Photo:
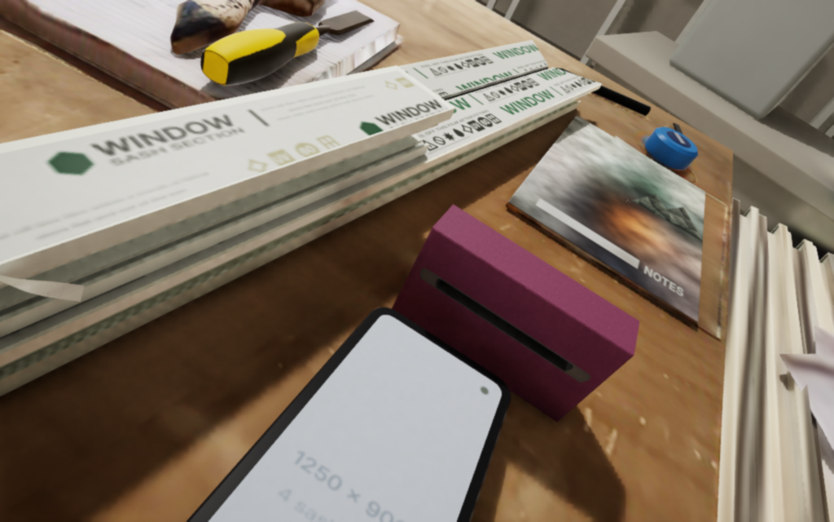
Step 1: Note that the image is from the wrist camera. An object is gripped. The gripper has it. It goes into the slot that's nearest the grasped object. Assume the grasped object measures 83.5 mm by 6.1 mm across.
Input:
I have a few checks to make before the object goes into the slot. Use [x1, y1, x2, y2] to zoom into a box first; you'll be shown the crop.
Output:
[230, 162, 590, 522]
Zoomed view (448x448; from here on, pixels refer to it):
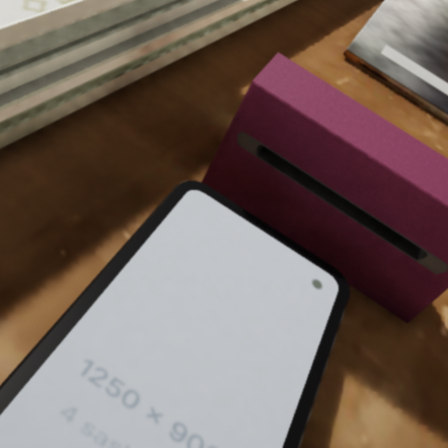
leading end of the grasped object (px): (267, 228)
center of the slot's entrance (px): (339, 202)
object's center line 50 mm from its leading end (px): (222, 308)
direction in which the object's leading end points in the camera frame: [0.37, -0.43, 0.82]
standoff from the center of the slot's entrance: 20.7 mm
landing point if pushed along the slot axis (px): (286, 199)

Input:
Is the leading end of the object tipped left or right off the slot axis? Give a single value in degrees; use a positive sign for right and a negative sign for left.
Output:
-2

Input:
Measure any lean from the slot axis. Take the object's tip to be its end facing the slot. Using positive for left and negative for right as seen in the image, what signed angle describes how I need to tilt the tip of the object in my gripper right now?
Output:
-2°

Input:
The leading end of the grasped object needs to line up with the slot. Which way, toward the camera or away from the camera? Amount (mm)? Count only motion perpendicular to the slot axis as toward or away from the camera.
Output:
toward, 14.7 mm

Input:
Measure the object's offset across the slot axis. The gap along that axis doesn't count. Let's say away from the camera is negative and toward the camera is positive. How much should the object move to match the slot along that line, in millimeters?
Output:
+14.7 mm

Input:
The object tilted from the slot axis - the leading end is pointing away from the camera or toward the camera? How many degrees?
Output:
away, 7 degrees

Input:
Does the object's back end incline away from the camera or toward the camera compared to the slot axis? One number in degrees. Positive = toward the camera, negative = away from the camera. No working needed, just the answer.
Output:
7
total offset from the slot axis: 25.2 mm
